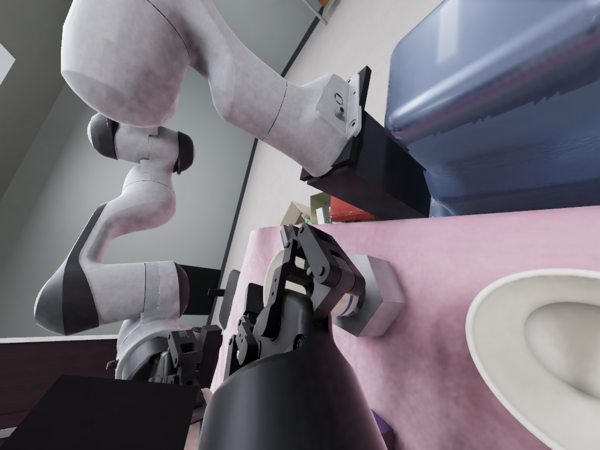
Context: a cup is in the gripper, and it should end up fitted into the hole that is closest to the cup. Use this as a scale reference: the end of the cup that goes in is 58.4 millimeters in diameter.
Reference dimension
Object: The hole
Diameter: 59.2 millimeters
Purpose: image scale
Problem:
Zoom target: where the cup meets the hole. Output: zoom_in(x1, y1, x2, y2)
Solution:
zoom_in(240, 210, 380, 350)
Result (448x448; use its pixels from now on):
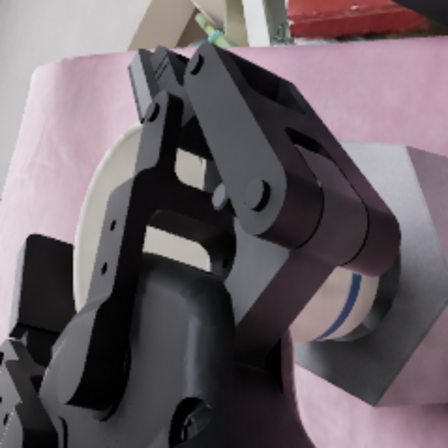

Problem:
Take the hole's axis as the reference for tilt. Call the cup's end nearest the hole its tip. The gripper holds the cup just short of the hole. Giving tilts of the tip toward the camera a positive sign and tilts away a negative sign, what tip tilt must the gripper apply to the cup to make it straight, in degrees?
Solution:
+4°

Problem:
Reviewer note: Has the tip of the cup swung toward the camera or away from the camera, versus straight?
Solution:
The tip has swung 4° away from the camera.

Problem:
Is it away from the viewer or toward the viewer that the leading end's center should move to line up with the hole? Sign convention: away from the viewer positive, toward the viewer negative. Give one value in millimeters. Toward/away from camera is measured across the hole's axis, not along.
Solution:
-0.7

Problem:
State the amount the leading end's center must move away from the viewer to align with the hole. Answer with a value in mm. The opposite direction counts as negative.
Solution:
-0.7

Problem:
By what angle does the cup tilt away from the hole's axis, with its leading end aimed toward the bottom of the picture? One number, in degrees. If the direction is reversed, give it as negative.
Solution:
1

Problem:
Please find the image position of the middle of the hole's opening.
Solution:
(335, 254)

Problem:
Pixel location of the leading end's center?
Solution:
(320, 262)

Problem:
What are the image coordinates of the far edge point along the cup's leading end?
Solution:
(270, 255)

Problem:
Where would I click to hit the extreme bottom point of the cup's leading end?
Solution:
(317, 338)

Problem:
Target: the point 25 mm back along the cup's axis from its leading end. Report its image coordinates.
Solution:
(274, 255)

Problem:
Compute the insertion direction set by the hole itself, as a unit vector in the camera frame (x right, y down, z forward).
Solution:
[0.82, 0.26, 0.51]

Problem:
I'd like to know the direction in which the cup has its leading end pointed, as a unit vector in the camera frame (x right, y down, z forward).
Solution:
[0.78, 0.29, 0.56]

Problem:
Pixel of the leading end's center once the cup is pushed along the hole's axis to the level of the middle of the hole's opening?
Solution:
(333, 263)
